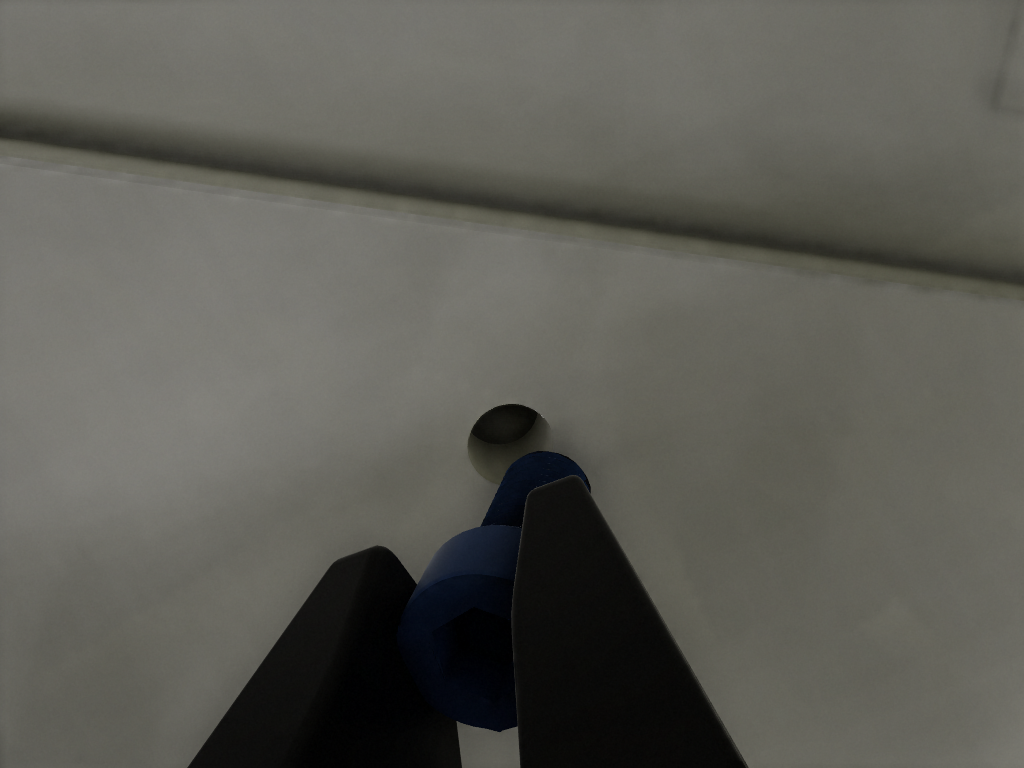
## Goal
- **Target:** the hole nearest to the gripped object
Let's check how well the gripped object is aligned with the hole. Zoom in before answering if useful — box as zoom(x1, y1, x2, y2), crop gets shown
zoom(380, 300, 790, 710)
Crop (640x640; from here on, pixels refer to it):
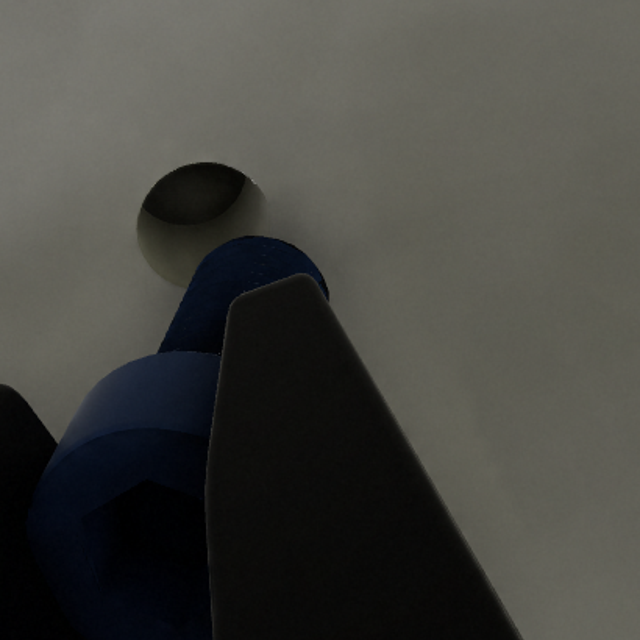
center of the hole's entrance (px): x=204, y=227
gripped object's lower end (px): x=260, y=296
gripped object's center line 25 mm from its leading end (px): x=175, y=517
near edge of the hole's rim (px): x=185, y=166
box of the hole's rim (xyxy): [138, 163, 270, 289]
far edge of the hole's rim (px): x=223, y=286
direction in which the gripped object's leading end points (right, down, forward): [0.18, -0.33, 0.93]
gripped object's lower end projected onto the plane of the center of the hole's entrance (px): x=228, y=201

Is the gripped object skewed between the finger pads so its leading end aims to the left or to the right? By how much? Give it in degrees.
right, 2.5 deg

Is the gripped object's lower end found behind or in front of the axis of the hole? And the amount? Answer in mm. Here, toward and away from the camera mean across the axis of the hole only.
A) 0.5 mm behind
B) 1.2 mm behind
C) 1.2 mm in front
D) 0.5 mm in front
C

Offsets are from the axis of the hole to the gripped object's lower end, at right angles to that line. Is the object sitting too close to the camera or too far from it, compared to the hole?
Too close

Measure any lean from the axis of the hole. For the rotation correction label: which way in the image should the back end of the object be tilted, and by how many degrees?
Right, 16.3°

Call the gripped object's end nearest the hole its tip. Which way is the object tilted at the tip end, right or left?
Right
